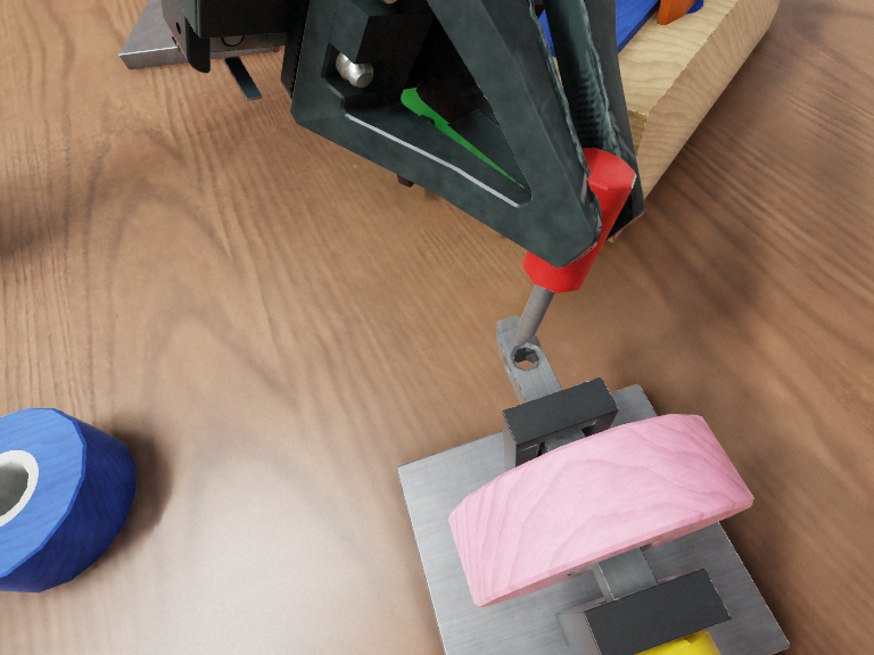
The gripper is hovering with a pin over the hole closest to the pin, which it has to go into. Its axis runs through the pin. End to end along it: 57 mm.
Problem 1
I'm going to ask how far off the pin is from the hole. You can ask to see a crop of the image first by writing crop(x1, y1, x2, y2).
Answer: crop(440, 280, 580, 420)
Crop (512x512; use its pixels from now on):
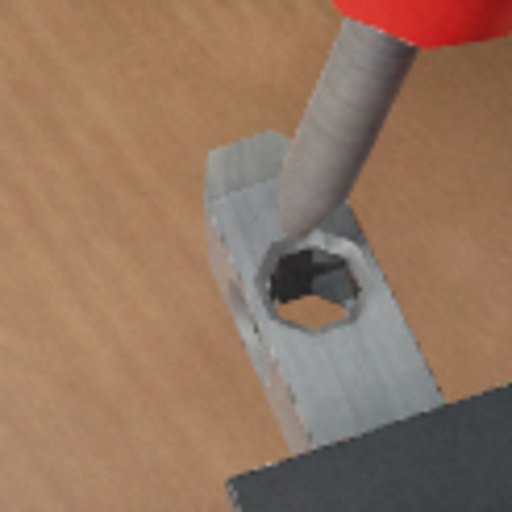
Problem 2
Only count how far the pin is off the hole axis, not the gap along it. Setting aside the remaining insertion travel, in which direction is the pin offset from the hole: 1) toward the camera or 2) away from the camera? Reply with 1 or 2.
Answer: 2
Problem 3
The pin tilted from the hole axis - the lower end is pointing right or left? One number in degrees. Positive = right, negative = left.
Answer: -15
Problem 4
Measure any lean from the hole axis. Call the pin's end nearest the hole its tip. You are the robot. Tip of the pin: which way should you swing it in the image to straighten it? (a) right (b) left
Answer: a
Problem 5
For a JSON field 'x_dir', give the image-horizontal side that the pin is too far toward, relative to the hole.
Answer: left
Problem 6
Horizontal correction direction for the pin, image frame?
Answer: right
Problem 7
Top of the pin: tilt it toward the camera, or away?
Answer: Toward
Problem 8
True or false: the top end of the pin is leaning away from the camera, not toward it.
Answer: True
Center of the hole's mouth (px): (314, 281)
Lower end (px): (294, 229)
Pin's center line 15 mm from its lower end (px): (353, 98)
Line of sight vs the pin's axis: 44 deg
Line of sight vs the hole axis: 27 deg
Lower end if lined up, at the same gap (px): (315, 254)
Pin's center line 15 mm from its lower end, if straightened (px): (297, 130)
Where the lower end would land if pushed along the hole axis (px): (293, 257)
